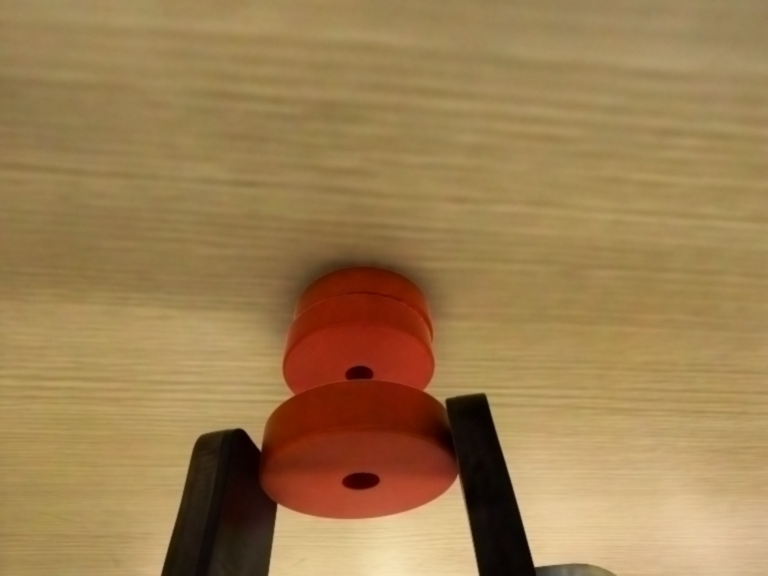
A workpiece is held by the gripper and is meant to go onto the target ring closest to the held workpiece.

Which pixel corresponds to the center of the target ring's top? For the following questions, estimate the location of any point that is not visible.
(359, 374)

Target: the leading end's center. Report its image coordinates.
(359, 432)

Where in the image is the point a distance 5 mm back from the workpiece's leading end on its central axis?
(359, 456)

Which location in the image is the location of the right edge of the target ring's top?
(435, 372)

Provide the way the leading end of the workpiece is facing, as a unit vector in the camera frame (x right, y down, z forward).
[-0.06, -0.69, 0.72]

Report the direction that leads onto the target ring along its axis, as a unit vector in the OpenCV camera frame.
[-0.05, -0.68, 0.73]

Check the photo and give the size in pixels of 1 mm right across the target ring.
4.2

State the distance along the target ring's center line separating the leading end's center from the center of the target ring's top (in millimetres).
20.6 mm

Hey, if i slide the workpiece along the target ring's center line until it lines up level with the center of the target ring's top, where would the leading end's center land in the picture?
(357, 350)

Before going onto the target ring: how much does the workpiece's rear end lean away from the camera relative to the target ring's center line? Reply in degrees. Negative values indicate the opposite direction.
0

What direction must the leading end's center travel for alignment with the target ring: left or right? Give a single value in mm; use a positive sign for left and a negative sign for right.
-0.3

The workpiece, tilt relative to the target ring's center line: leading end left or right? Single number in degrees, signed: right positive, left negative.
-1

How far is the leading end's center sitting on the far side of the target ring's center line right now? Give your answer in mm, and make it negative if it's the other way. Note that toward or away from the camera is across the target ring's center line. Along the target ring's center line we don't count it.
-9.3

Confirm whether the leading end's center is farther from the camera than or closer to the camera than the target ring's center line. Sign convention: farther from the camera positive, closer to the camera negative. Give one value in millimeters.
-9.3

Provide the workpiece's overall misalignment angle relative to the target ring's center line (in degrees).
1 degree
